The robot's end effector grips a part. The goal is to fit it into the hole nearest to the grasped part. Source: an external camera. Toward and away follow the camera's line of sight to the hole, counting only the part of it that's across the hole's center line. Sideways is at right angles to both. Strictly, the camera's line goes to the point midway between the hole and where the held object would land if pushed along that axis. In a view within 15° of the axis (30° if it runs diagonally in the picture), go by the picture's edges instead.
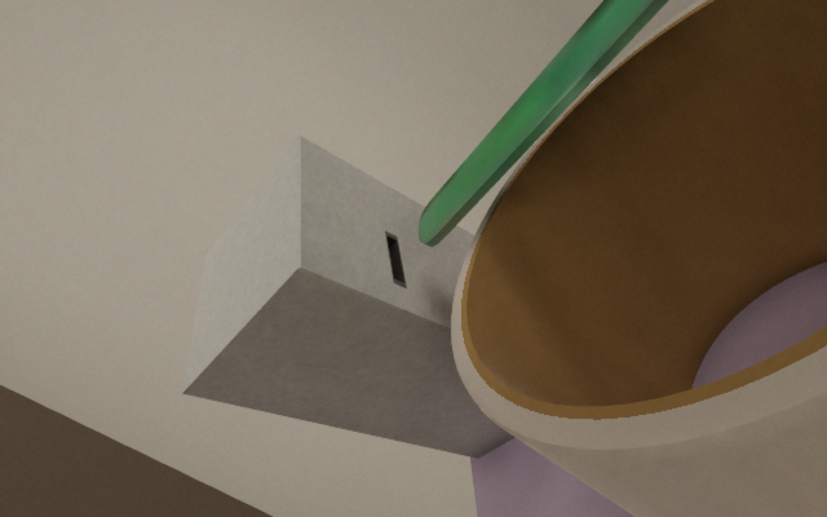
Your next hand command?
Swing the part's tail end 4° toward the bottom of the picture and 5° further from the camera, pivoting on its leading end. Roll it 7° anticlockwise, as seen from its tail end. Then push it straight in.
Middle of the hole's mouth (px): (395, 258)
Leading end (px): (421, 235)
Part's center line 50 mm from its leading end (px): (584, 55)
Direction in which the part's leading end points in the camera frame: [-0.57, 0.61, 0.55]
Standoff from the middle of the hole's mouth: 9.2 mm
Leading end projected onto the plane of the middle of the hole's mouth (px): (396, 258)
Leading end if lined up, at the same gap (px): (420, 235)
